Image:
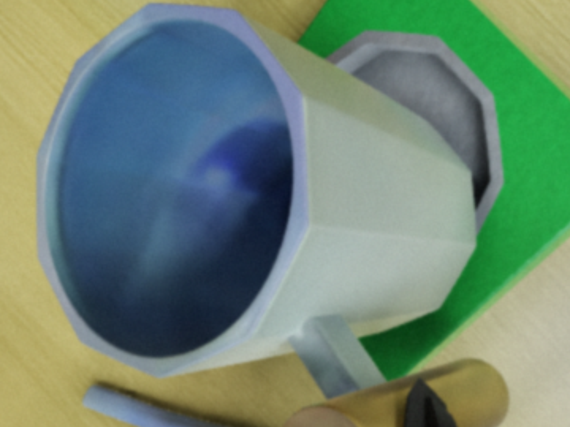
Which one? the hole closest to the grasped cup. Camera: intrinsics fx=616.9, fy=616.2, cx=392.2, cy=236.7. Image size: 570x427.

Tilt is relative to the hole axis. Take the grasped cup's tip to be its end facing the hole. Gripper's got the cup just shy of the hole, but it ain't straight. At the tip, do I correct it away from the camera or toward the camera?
Toward
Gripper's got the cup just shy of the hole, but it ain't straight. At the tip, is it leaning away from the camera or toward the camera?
Away
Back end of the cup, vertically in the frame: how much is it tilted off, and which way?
8.6°, up
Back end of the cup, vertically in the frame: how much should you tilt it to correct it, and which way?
8.6°, down
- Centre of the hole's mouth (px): (381, 159)
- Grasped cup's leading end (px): (374, 220)
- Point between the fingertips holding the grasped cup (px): (379, 393)
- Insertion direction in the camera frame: [0.48, -0.10, 0.87]
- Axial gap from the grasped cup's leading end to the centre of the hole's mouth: 9 mm
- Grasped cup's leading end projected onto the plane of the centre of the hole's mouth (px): (385, 218)
